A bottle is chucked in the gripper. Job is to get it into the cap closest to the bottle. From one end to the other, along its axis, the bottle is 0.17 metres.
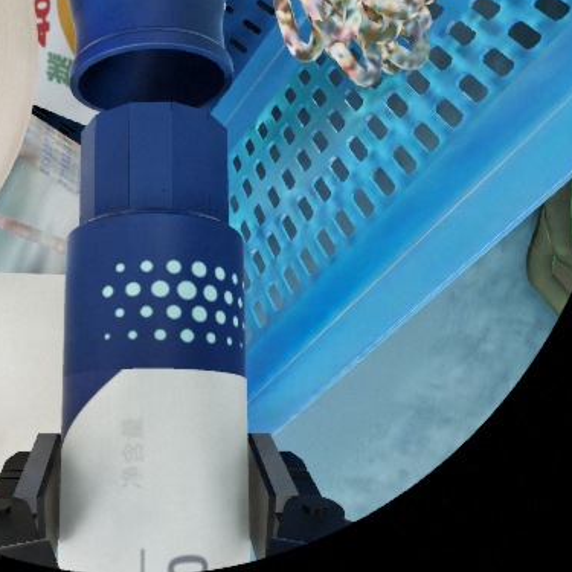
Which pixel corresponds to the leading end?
(154, 139)
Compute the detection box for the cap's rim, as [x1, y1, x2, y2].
[77, 48, 225, 116]
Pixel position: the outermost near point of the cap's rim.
(149, 48)
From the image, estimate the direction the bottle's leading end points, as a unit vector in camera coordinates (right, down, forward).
[0.00, -0.99, 0.16]
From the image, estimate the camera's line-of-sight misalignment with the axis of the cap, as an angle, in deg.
65
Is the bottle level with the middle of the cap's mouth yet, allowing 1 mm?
No
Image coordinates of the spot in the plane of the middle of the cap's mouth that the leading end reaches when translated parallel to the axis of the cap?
(151, 78)
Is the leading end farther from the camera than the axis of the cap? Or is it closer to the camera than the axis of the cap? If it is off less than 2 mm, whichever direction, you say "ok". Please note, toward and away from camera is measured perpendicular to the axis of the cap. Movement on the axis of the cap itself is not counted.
Closer
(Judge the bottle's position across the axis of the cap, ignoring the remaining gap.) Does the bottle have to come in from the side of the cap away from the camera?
No
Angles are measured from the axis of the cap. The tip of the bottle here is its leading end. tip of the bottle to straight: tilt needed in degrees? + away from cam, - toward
-7°
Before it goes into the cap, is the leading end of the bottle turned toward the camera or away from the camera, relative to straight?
away
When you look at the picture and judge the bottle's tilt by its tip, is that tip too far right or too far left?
The tip is too far right.
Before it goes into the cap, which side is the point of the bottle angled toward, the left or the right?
It's angled toward the right.
